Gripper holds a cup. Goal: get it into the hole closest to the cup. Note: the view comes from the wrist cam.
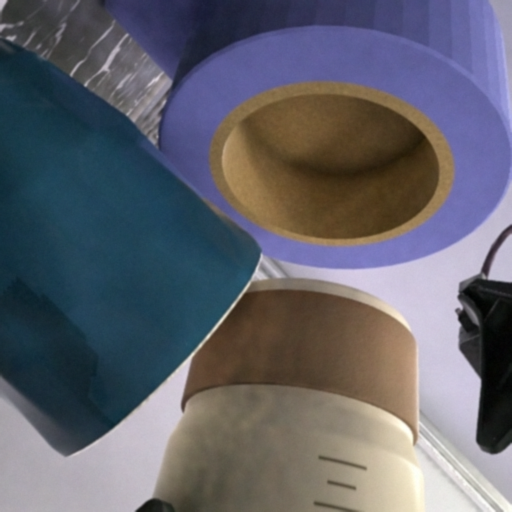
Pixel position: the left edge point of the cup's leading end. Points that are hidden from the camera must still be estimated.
(210, 314)
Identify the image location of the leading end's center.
(308, 327)
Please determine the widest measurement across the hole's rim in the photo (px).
218 px
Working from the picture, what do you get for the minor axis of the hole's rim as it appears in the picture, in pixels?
144 px
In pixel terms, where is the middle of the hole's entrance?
(327, 176)
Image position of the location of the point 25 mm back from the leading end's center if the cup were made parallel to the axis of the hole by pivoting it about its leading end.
(299, 401)
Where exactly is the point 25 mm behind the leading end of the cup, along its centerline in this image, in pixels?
(299, 402)
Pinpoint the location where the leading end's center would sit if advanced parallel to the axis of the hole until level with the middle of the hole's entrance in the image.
(321, 216)
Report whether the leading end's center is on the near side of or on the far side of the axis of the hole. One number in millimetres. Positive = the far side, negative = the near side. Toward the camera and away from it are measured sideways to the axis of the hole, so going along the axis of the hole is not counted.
+21.4
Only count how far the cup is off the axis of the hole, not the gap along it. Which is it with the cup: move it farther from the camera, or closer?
Move it closer to the camera, 21.4 mm.
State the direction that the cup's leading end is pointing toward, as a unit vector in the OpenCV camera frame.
[0.15, -0.84, 0.53]
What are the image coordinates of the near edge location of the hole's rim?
(337, 94)
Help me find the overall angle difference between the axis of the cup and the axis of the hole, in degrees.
1°
